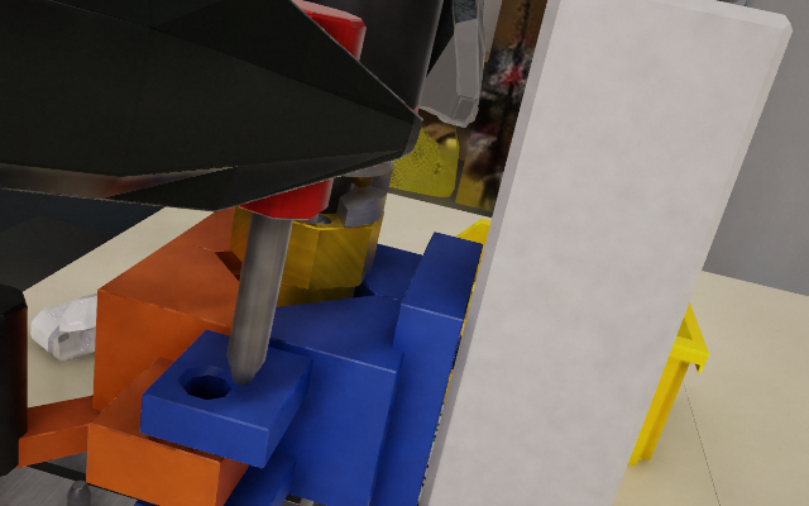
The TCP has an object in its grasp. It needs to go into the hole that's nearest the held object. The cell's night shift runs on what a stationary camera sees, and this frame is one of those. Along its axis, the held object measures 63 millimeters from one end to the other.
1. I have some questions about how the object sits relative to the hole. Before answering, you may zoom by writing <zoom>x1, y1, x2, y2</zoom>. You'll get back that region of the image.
<zoom>100, 210, 340, 450</zoom>
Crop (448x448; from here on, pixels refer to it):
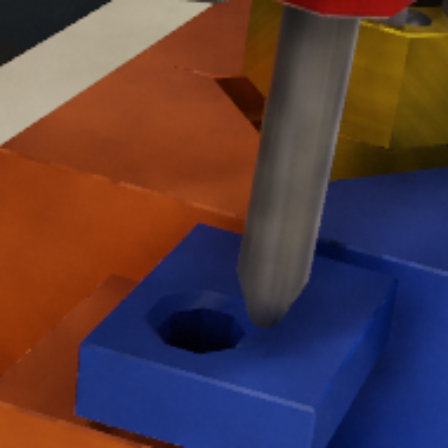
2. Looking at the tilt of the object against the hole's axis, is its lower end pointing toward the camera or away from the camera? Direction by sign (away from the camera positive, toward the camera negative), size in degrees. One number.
-1
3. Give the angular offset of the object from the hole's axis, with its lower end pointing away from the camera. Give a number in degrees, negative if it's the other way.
-1
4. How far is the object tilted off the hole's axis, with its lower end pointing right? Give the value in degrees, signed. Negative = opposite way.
-3
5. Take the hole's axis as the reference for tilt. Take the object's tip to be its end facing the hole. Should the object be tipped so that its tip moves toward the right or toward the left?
Its tip should move toward the right.
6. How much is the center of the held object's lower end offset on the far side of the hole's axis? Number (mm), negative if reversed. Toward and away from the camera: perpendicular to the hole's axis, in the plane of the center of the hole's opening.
-1
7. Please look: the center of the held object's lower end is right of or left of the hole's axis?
right
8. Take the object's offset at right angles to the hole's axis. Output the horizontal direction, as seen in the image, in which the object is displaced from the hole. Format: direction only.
right
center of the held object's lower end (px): [263, 322]
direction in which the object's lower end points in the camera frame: [-0.24, 0.91, 0.35]
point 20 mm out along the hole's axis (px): [224, 126]
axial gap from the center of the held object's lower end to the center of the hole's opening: 1 mm
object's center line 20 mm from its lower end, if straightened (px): [289, 127]
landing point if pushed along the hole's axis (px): [262, 333]
